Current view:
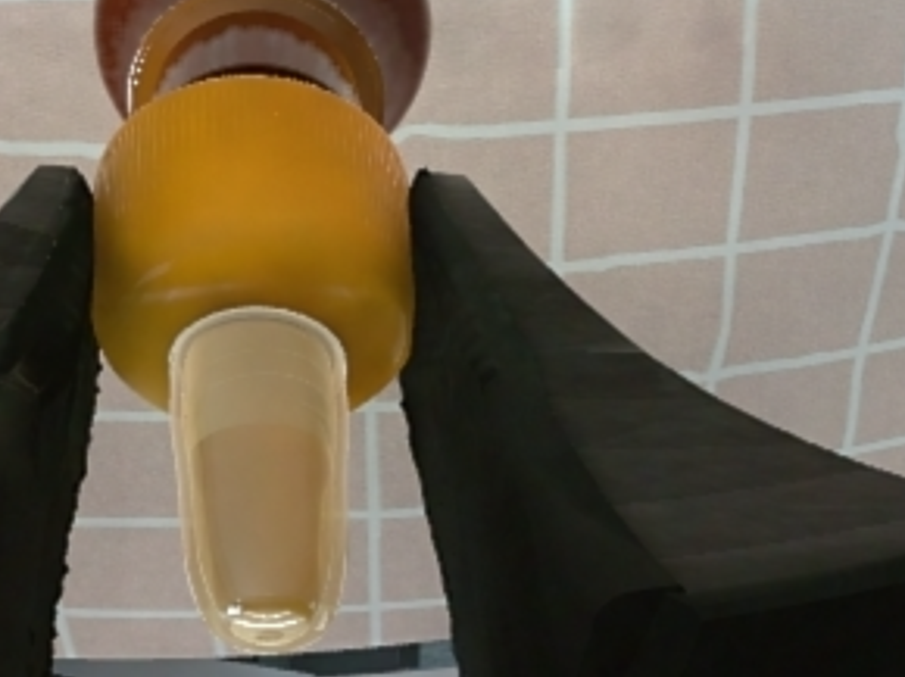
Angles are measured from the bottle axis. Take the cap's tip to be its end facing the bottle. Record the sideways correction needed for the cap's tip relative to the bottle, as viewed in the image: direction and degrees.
Right, 2°
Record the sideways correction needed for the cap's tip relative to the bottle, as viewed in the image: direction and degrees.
Right, 2°
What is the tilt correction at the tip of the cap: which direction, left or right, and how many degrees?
Right, 2°
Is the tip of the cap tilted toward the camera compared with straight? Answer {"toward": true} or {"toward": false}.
{"toward": true}
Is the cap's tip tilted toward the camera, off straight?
Yes.
